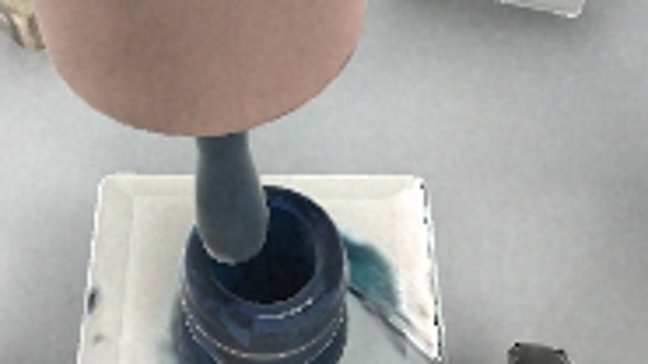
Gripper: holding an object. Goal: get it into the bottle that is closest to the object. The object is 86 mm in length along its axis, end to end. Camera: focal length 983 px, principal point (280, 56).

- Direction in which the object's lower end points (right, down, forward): [0.02, 0.61, 0.79]

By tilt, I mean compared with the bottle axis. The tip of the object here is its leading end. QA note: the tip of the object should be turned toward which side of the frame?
Left

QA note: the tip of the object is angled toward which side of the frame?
Right

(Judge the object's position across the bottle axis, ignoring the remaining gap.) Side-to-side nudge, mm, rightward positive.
2.1 mm
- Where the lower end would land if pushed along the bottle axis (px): (235, 254)
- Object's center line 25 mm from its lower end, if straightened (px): (226, 2)
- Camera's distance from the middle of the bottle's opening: 7.0 cm

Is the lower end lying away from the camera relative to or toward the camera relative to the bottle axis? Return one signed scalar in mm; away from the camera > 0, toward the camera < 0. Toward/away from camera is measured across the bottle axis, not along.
-0.4
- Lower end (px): (234, 241)
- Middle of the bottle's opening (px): (264, 249)
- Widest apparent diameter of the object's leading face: 64 px
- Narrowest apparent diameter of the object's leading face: 58 px
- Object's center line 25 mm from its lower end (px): (204, 4)
